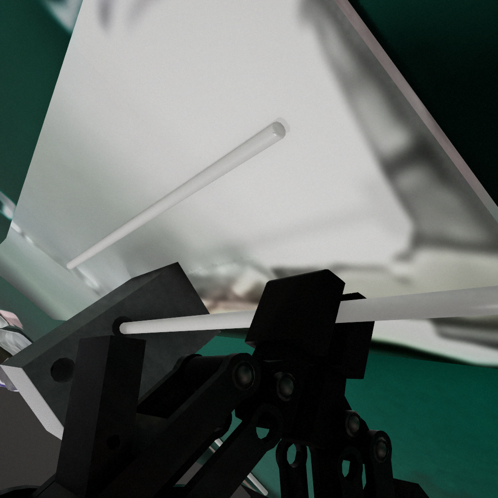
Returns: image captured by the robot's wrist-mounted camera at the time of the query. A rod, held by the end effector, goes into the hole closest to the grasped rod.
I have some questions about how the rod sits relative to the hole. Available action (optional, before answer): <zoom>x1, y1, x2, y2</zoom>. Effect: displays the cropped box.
<zoom>90, 280, 190, 380</zoom>
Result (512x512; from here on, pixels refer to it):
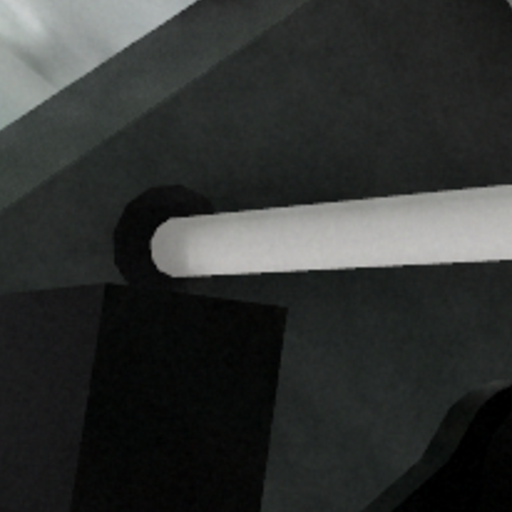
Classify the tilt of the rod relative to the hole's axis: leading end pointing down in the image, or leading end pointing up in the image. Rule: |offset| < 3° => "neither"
neither
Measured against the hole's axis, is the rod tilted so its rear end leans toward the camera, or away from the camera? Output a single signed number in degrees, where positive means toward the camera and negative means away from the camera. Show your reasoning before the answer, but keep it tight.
If it were straight, the rod would be seen about 20° from end-on
It's seen about 23° from end-on
Its rear end leans 23 - 20 = 3° away from the camera, so its leading end points toward the camera
=> -3
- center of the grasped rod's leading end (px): (175, 247)
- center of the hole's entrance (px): (169, 242)
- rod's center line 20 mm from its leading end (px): (285, 238)
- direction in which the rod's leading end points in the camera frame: [-0.61, 0.16, 0.78]
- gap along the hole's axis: 1.6 mm
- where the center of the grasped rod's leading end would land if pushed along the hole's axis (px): (168, 248)
